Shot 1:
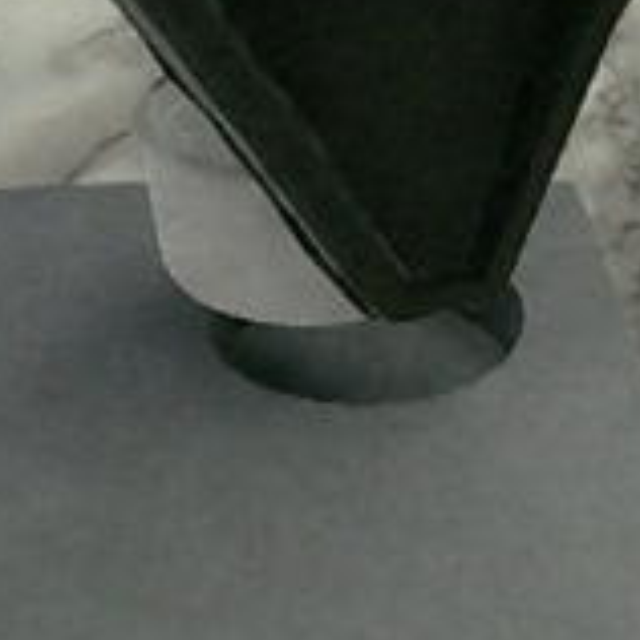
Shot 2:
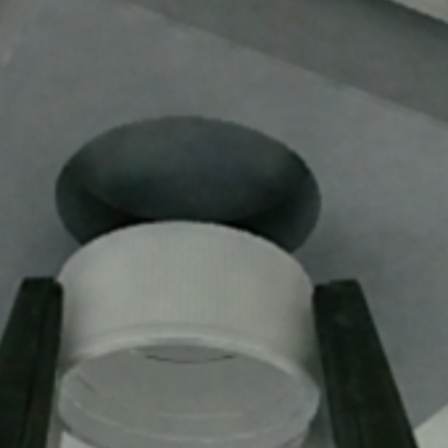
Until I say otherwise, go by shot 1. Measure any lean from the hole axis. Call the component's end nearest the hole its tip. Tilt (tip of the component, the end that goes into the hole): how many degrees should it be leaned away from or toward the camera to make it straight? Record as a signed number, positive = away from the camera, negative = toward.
-2.1°

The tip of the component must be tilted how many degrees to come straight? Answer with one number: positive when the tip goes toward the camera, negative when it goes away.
+2.1°

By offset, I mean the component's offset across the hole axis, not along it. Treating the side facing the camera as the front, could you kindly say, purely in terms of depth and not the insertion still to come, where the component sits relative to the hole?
In front of it

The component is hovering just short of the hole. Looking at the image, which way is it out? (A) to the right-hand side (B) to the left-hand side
B

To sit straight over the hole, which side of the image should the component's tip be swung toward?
Left

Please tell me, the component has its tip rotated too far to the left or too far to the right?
Too far to the right.
